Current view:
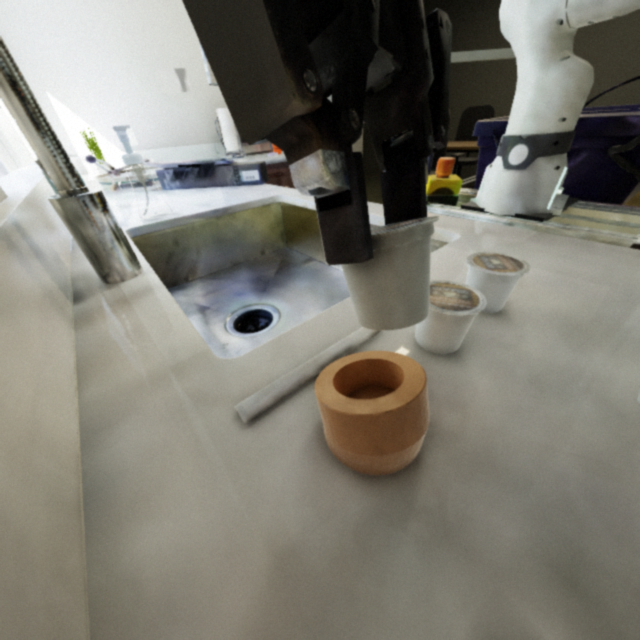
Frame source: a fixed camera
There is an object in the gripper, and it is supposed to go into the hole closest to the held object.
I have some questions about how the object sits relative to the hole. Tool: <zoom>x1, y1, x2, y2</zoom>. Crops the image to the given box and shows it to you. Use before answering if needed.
<zoom>260, 150, 570, 460</zoom>
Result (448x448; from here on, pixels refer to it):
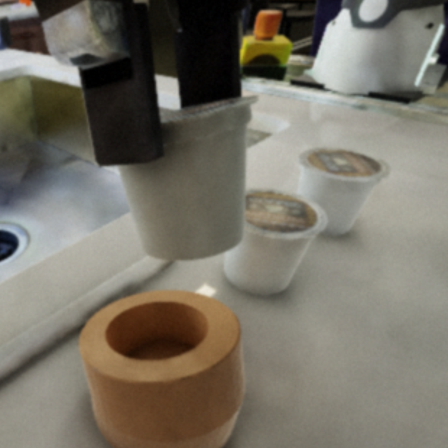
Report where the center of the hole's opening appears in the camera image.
(155, 327)
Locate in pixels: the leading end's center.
(190, 240)
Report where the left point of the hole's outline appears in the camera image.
(105, 332)
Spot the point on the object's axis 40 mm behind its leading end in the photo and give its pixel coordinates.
(175, 129)
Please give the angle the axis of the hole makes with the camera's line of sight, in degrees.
57.0°
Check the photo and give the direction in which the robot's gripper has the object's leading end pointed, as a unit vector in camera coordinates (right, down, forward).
[0.22, 0.92, 0.34]
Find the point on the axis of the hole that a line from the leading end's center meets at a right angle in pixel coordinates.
(141, 249)
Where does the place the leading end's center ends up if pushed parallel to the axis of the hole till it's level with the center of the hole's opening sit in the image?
(200, 320)
